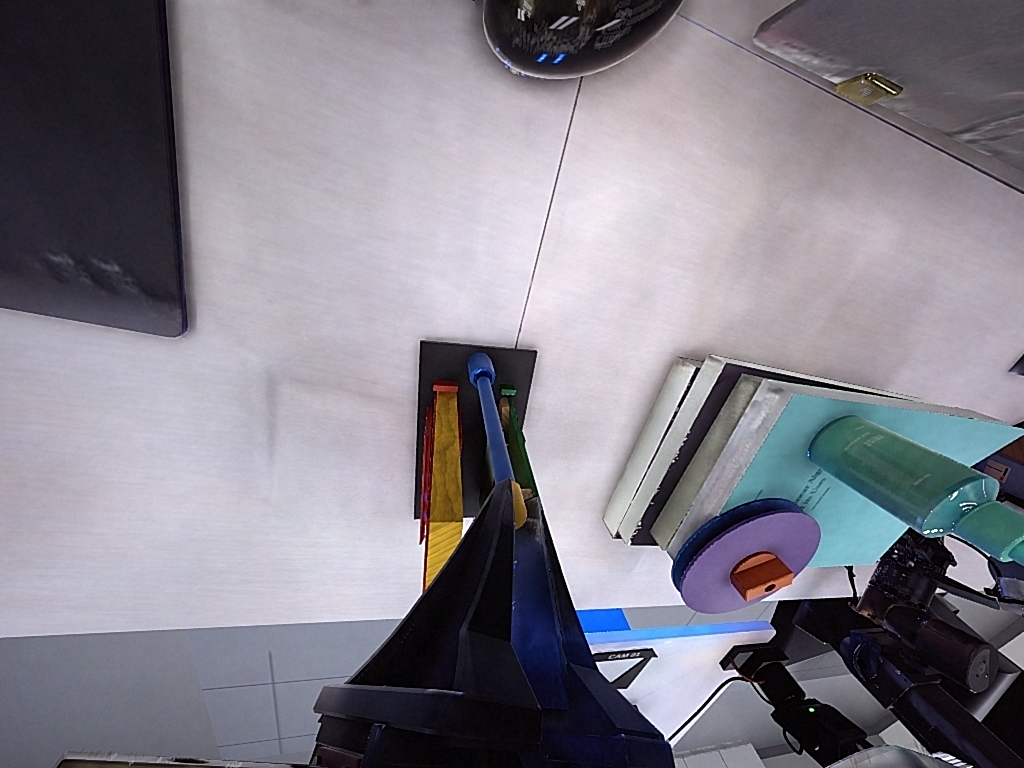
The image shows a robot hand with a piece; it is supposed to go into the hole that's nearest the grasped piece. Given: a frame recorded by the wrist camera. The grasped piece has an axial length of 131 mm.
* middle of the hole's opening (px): [482, 378]
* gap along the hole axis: 0.3 mm
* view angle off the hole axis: 25°
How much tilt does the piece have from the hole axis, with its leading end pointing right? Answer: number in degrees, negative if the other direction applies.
0
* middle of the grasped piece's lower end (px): [483, 380]
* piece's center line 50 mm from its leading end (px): [490, 416]
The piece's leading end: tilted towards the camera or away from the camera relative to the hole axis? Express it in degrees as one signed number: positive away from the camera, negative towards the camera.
-1
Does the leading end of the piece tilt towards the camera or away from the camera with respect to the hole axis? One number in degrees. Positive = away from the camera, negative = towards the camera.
-1
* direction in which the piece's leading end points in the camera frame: [-0.17, -0.45, 0.88]
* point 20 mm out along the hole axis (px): [485, 390]
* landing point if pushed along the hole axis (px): [483, 380]
